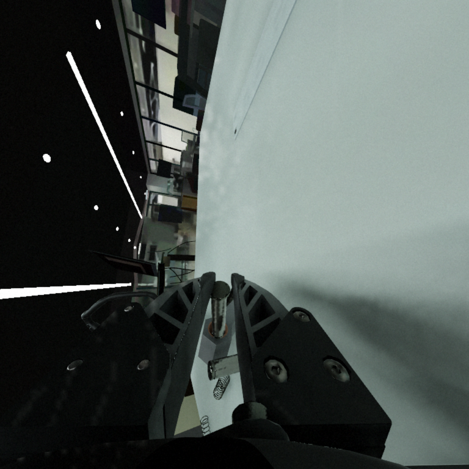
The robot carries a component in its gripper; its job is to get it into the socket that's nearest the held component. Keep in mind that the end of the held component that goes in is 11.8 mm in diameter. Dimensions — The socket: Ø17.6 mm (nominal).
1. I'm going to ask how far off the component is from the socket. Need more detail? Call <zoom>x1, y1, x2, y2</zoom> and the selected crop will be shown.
<zoom>170, 280, 270, 380</zoom>
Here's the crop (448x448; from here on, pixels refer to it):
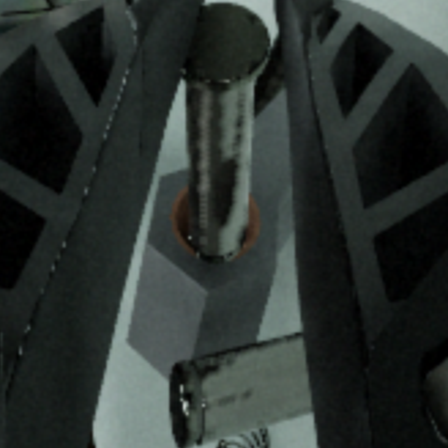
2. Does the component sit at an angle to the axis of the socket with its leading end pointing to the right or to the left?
right
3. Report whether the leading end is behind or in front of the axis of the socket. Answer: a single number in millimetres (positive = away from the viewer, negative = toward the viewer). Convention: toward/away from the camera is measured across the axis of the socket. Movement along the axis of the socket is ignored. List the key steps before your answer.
Leading end at [218, 233], socket at [216, 217]
Gap along the axis ≈ 4.0 mm
Pushed straight in, it lands at [214, 247]
Its miss has a component of 29.9 px toward the viewer
Scale that way ≈ 4.44 px/mm
Offset = 29.9 / 4.44 = 6.7 mm
So: -6.7
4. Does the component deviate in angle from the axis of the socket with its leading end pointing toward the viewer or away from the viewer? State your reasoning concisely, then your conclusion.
Leading end at [218, 233]
50 mm back along its center line: [219, 72]
If it were straight, that would be at [264, 33]
The difference has a component of 41.4 px toward the viewer
At about 3.89 px/mm, that's 41.4 / 3.89 = 10.6 mm
Its tail end leans asin(10.6 / 50) = 12° that way, so its leading end points away from the viewer
So: away
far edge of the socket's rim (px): [224, 182]
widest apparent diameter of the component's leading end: 62 px
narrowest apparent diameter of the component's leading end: 57 px
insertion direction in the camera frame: [-0.20, 0.93, 0.30]
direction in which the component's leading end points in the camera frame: [-0.06, 0.87, 0.49]
